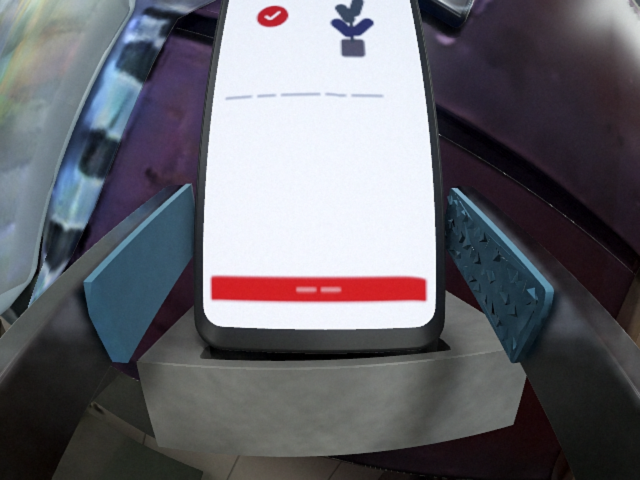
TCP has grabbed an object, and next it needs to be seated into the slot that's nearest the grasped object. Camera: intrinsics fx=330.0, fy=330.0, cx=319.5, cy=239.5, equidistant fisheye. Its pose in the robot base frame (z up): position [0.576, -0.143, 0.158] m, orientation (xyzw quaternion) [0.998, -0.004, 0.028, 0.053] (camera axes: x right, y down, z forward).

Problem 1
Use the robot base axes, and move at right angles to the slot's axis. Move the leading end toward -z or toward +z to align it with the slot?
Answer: -z
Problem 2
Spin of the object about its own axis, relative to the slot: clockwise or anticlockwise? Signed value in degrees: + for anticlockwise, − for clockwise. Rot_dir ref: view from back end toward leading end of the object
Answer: -4
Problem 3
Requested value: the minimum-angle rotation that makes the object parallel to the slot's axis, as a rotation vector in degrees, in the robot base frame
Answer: [10, 0, 1]
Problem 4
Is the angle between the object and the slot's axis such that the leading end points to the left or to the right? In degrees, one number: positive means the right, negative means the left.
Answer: 0
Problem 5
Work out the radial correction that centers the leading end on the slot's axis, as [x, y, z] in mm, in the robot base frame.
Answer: [2.7, 0.0, -1.5]
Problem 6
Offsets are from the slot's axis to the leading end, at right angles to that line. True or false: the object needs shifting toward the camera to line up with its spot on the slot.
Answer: False
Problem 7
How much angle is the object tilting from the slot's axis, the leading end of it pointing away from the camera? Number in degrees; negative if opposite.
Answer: -10
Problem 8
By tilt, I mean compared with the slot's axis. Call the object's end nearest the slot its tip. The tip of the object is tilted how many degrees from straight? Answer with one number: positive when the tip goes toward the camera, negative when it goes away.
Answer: +10°
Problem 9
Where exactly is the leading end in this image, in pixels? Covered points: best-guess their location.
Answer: (318, 350)
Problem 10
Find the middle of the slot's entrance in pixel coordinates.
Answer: (327, 351)
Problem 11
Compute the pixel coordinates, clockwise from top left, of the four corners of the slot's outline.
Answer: (207, 343), (438, 336), (452, 349), (198, 358)
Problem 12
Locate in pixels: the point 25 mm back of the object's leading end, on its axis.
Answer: (318, 266)
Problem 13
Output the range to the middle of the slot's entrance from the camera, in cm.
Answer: 10.1 cm
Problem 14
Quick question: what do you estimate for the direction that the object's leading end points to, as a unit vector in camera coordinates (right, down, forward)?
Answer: [0.00, 1.00, -0.06]
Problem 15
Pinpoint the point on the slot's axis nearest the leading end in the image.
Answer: (327, 348)
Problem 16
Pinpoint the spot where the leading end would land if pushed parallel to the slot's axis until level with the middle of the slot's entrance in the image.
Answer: (319, 353)
